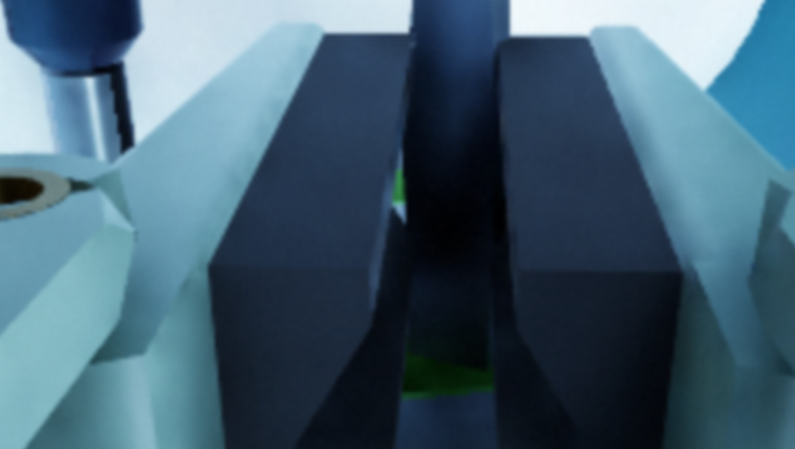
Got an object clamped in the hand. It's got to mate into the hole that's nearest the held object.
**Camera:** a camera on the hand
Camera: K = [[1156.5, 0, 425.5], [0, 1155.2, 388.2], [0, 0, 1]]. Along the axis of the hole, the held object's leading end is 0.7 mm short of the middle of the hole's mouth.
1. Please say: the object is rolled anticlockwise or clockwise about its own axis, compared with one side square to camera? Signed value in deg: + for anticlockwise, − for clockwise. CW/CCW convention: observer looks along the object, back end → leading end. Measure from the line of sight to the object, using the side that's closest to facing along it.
-27
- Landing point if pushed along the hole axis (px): (457, 361)
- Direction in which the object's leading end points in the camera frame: [0.00, 0.89, 0.46]
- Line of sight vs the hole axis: 59°
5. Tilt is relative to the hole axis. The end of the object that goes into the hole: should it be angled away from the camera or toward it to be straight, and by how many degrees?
Away from the camera, 5°
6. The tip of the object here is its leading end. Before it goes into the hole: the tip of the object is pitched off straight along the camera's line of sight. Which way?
Toward the lens
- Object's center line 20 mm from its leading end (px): (460, 146)
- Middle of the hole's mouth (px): (462, 359)
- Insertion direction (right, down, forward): [0.01, 0.85, 0.53]
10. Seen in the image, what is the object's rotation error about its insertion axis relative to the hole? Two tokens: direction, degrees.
clockwise 37
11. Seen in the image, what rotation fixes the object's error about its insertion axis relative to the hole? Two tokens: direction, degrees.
anticlockwise 37
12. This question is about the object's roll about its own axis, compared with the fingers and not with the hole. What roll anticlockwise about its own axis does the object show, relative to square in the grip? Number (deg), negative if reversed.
-26
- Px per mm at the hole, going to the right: 10.5
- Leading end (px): (457, 355)
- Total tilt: 5°
